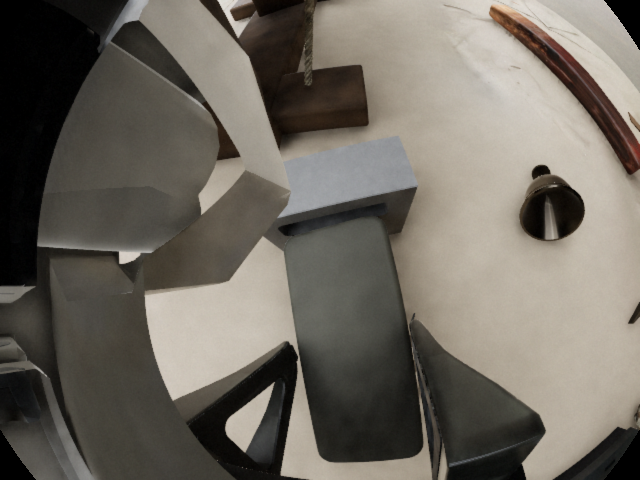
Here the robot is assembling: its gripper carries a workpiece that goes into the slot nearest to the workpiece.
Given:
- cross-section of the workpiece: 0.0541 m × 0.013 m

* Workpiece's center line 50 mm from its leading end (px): [350, 325]

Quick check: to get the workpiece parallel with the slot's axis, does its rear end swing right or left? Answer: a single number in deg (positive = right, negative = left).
0
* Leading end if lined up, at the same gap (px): [335, 225]
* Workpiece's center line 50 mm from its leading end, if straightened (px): [350, 325]
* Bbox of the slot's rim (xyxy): [278, 202, 389, 235]

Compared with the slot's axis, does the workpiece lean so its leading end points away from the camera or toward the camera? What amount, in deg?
Toward, 1 degree
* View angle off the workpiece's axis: 71 degrees
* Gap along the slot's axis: 3 mm

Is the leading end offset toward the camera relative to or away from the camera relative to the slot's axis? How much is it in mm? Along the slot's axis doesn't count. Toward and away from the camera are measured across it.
Away, 2 mm
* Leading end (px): [332, 227]
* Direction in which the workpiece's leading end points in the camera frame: [-0.16, -0.94, 0.29]

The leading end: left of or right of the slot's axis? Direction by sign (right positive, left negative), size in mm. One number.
-2

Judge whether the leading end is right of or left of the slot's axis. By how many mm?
Left, 2 mm
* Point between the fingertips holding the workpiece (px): [349, 342]

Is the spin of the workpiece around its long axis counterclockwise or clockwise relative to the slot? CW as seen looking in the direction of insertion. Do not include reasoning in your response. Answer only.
Counterclockwise

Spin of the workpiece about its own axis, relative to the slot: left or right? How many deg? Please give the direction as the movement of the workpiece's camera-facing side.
Left, 8 degrees
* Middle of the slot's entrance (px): [334, 220]
